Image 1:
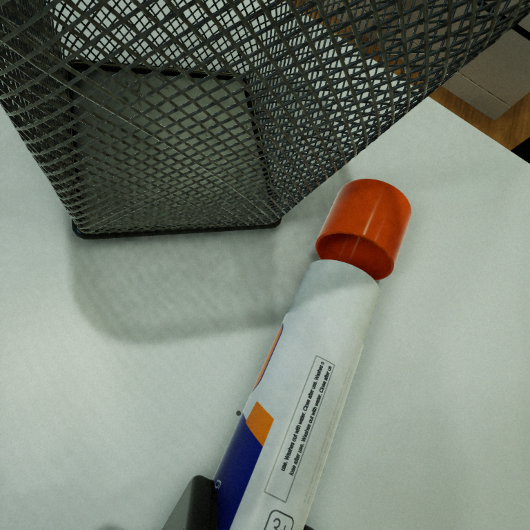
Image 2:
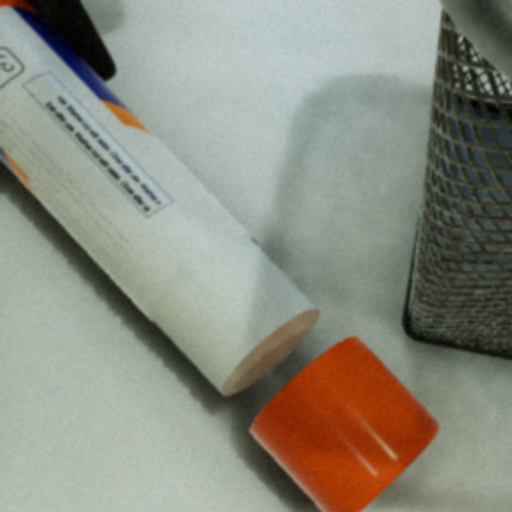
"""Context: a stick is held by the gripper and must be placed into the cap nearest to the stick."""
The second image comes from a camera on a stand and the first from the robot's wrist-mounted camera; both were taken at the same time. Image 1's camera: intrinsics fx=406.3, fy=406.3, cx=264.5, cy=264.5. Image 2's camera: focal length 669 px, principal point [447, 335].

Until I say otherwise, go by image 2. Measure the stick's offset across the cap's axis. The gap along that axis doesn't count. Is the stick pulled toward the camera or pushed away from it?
pushed

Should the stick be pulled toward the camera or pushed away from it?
pulled
